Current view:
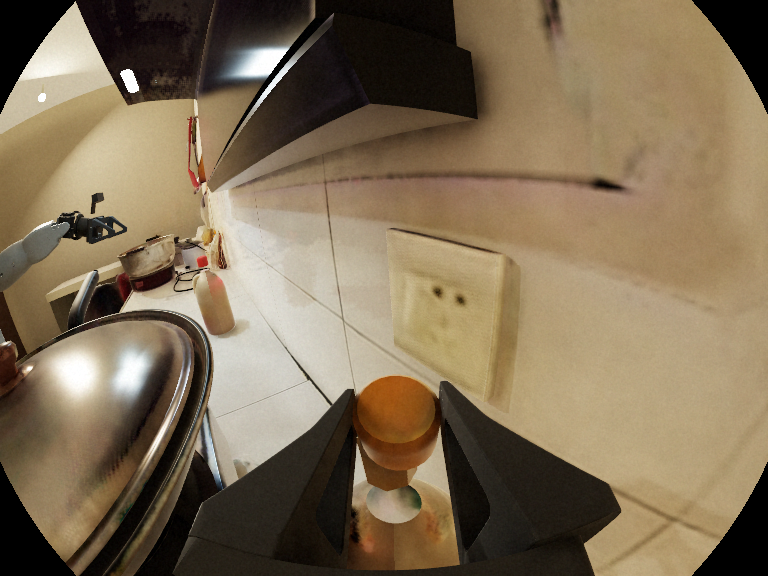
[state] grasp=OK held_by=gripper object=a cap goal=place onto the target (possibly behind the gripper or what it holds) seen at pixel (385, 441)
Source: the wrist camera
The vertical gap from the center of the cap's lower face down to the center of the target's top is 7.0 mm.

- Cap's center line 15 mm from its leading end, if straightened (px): (397, 413)
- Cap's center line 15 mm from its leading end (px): (399, 422)

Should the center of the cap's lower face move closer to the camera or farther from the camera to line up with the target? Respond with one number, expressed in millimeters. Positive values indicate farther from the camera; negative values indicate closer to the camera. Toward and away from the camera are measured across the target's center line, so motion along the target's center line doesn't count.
3.1

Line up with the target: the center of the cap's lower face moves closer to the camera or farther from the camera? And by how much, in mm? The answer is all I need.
3.1 mm farther
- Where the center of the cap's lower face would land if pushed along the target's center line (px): (399, 444)

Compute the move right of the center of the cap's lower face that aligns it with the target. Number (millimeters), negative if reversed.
-6.2

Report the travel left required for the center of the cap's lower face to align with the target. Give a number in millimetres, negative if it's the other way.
6.2
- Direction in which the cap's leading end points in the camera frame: [0.02, 0.77, 0.64]

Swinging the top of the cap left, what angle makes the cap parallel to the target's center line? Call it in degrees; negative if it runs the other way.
2

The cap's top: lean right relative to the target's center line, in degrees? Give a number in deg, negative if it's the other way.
2
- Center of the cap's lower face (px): (399, 435)
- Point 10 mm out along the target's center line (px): (384, 427)

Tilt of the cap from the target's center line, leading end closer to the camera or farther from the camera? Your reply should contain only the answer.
Farther

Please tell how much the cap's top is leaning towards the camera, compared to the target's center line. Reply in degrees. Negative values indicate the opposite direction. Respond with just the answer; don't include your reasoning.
18
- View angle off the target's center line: 38°
